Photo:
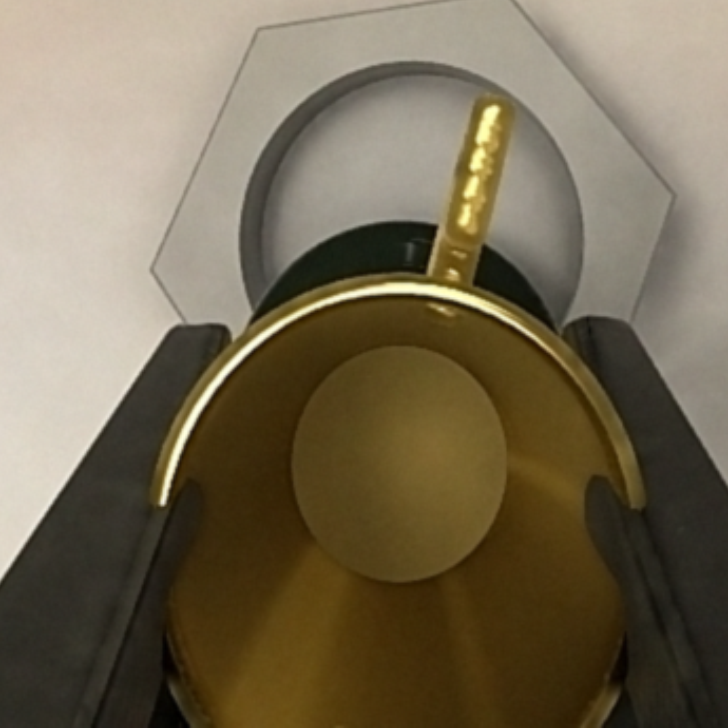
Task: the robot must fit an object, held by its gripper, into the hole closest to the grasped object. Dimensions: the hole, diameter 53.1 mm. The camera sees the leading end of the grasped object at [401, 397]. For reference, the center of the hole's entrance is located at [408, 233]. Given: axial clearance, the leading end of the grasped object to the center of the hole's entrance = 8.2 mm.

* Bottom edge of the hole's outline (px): [408, 421]
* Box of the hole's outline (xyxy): [240, 61, 583, 420]
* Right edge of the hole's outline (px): [583, 232]
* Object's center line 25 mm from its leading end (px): [400, 417]
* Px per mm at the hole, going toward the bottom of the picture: 6.8
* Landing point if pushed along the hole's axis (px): [408, 391]
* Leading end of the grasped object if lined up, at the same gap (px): [401, 232]
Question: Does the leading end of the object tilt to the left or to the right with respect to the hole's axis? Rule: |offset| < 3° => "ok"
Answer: Left
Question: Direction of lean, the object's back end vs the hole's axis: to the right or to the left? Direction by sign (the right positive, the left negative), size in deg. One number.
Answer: +7
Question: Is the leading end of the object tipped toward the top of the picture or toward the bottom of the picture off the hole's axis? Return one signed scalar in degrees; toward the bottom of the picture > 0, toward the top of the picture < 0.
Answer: +1
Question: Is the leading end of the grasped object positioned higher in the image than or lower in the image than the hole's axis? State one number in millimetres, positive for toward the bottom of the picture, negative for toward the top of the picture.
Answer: +22.5
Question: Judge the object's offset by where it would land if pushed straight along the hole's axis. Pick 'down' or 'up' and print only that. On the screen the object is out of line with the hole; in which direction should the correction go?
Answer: up
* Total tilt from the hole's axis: 7°
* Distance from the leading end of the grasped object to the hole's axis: 22.5 mm
